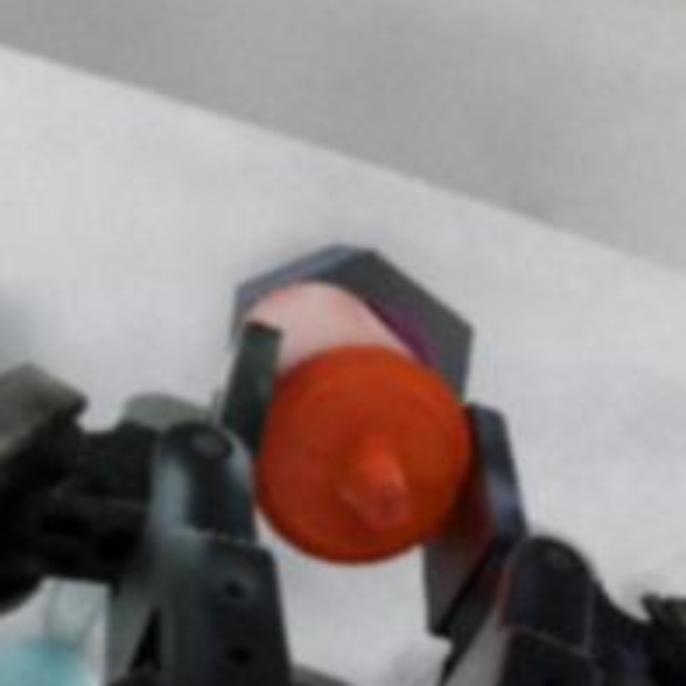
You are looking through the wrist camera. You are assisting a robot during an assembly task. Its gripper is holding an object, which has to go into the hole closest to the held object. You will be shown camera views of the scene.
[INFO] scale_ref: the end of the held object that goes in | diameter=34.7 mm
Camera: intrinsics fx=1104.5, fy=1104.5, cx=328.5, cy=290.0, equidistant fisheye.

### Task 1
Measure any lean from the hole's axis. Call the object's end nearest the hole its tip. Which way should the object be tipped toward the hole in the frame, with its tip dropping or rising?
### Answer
dropping

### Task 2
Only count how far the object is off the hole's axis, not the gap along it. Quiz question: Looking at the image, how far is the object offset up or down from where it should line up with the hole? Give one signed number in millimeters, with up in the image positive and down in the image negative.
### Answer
+6.2 mm

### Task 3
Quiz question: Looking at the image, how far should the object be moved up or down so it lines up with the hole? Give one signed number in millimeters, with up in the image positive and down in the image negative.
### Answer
-6.2 mm

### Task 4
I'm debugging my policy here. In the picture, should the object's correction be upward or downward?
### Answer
Downward

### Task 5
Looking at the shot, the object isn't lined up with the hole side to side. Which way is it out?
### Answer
Left
